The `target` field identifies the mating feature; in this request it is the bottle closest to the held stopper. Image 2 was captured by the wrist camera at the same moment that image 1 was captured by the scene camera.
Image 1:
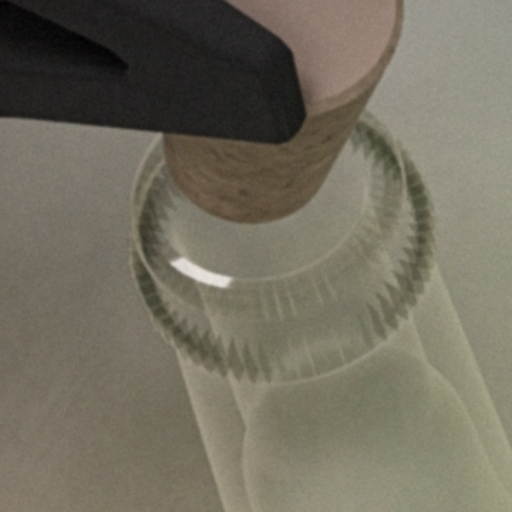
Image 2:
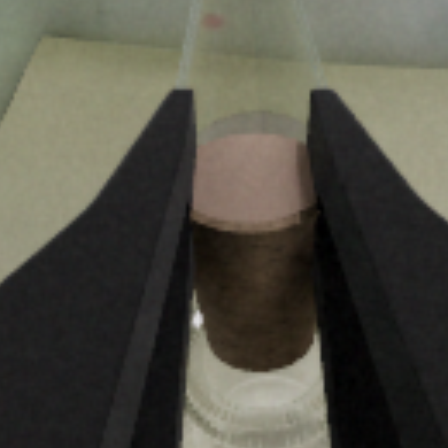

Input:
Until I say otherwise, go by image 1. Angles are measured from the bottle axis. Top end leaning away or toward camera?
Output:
toward
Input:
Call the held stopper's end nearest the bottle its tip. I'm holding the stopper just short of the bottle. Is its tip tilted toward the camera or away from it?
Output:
Away from the camera.
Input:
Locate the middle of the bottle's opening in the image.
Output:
[262, 183]
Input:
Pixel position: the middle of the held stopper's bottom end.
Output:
[247, 149]
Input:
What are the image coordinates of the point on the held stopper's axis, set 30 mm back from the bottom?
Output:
[276, 15]
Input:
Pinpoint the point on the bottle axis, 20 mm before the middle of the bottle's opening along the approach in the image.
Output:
[221, 68]
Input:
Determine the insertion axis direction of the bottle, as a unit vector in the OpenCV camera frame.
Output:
[0.18, 0.51, 0.84]
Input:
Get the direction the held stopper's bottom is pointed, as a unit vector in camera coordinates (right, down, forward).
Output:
[-0.12, 0.35, 0.93]
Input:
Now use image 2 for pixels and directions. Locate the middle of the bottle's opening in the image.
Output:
[261, 347]
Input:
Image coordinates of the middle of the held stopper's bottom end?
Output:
[261, 337]
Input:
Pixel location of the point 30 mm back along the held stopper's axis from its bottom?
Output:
[253, 194]
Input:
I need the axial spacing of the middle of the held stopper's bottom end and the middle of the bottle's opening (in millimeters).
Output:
5.9 mm
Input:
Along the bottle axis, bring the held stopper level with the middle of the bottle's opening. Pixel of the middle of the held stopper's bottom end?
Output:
[262, 350]
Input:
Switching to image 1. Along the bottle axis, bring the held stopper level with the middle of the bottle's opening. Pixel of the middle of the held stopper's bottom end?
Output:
[258, 182]
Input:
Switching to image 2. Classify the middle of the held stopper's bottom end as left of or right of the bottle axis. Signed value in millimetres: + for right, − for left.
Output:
0.0
